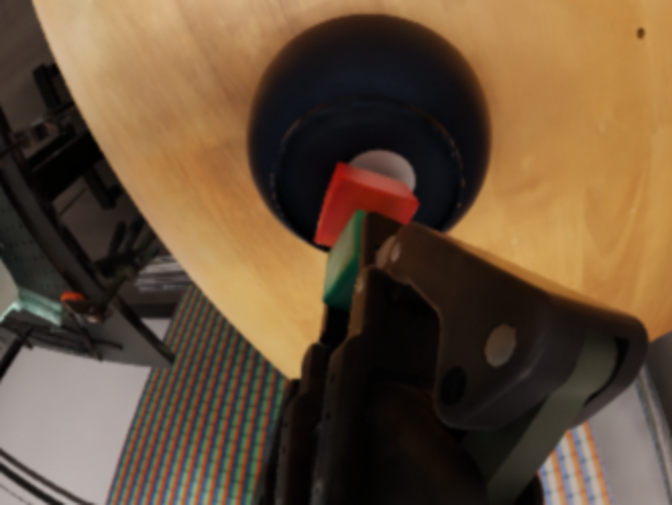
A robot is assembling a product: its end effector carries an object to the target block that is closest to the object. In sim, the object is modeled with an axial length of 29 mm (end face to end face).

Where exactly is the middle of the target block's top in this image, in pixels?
[364, 225]
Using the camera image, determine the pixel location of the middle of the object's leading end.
[370, 244]
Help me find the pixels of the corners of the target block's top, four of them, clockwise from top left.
[338, 179], [420, 204], [386, 263], [313, 243]
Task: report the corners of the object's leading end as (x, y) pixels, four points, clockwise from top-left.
[357, 206], [415, 232], [381, 276], [326, 254]
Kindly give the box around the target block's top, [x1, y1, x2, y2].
[313, 179, 420, 263]
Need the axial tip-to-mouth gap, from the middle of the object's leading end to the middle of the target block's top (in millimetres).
16 mm
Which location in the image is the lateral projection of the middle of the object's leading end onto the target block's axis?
[363, 248]
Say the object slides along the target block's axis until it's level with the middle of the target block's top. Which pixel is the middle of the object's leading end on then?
[370, 221]
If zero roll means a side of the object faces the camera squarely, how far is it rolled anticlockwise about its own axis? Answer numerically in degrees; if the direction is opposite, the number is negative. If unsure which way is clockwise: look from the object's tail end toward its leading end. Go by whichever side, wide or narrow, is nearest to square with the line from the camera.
-30.5
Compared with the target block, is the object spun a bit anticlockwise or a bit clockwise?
clockwise
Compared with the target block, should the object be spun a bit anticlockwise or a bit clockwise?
anticlockwise
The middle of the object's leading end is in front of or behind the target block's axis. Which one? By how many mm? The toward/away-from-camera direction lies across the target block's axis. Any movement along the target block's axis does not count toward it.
In front, 3 mm
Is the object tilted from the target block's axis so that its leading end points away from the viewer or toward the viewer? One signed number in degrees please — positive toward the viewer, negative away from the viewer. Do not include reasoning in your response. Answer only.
-4.4
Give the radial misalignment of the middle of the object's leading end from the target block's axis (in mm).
4 mm
